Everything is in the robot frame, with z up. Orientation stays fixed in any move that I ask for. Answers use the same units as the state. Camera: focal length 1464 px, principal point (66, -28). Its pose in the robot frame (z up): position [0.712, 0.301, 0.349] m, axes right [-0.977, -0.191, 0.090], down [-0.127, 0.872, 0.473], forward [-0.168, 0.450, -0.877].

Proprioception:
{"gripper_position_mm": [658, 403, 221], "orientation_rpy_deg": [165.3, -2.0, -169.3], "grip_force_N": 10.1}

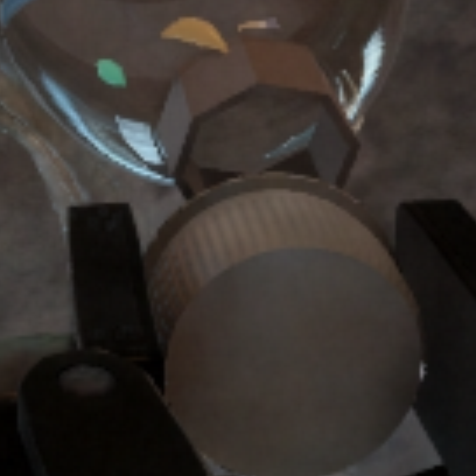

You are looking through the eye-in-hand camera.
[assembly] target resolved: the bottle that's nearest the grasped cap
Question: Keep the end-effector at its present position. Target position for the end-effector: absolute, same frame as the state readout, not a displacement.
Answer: [658, 403, 221]
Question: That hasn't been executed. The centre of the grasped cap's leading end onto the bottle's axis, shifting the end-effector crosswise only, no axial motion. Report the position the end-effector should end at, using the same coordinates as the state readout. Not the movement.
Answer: [653, 401, 221]
